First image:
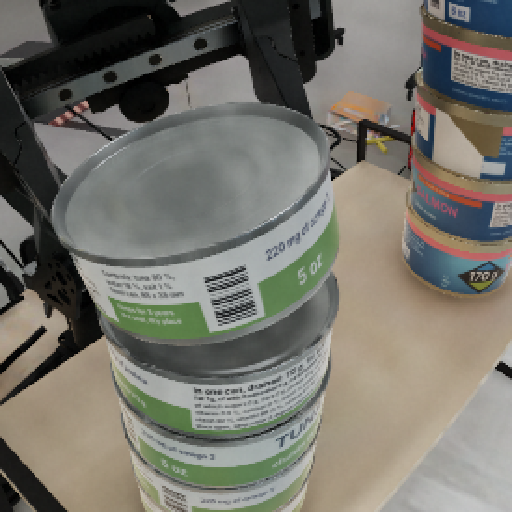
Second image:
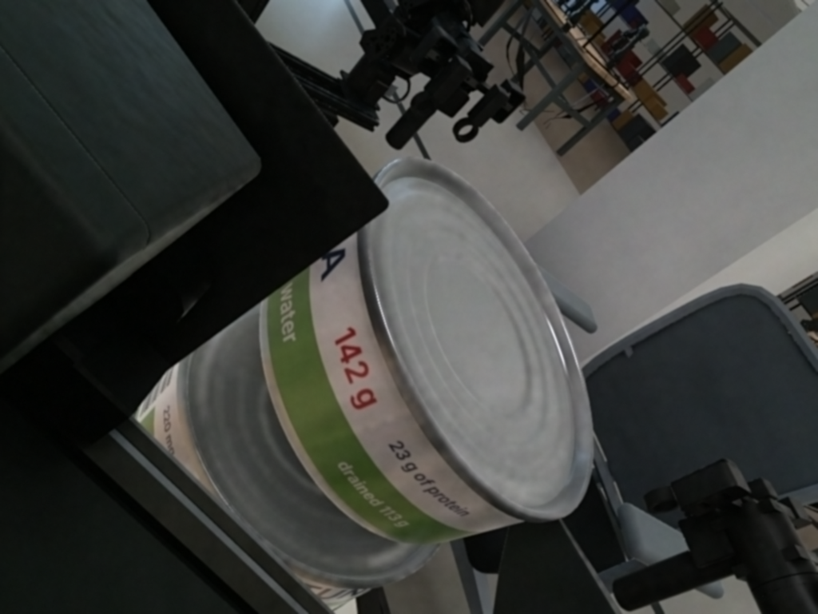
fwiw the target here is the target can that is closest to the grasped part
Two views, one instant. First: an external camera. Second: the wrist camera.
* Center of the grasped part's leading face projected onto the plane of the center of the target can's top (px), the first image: [216, 295]
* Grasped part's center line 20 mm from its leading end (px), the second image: [446, 347]

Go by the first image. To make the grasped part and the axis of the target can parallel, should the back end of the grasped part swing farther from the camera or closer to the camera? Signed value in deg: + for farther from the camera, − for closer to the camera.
-1

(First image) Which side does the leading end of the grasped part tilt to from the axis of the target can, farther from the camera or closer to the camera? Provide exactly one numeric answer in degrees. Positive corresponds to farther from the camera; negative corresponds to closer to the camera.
-1
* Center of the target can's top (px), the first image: [216, 286]

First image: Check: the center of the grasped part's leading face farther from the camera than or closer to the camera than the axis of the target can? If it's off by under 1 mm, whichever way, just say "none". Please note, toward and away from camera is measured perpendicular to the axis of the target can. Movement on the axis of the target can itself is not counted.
Closer

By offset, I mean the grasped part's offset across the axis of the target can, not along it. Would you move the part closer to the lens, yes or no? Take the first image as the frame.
No
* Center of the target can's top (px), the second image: [339, 414]

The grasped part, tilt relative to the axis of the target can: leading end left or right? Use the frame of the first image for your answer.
Right
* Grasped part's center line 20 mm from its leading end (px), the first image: [198, 208]
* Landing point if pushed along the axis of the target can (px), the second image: [347, 406]
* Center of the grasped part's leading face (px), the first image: [214, 258]
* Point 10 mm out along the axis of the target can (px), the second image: [362, 395]
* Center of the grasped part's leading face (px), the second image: [384, 376]
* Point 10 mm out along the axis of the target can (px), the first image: [215, 264]

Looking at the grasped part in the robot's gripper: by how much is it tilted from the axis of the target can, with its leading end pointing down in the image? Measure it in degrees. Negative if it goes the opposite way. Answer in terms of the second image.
-11
